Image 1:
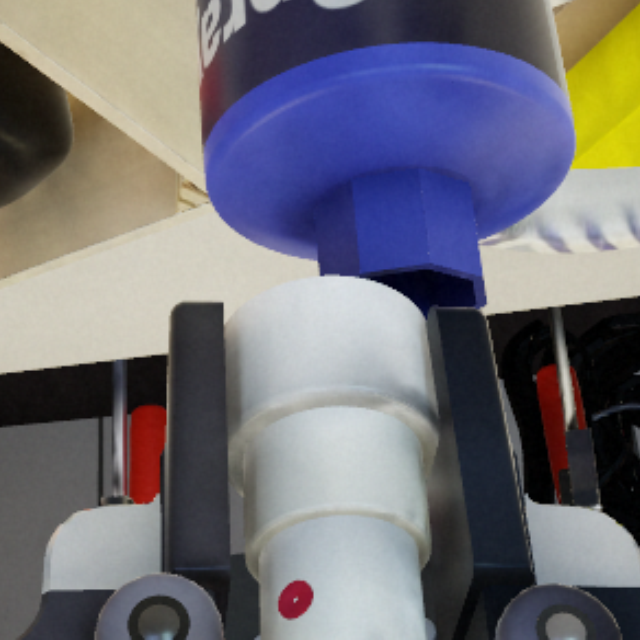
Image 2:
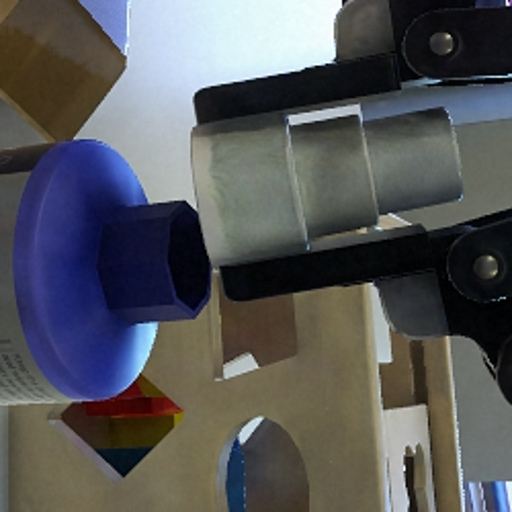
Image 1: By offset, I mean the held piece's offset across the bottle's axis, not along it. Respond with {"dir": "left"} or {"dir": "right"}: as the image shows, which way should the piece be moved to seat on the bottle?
{"dir": "right"}
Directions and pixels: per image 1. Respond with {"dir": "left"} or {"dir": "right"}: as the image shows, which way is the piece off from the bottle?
{"dir": "left"}
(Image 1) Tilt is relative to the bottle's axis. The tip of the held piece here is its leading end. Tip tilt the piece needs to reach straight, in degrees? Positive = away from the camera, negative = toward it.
-16°
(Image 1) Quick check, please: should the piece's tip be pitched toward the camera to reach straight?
Yes
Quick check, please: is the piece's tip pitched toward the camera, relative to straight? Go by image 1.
No
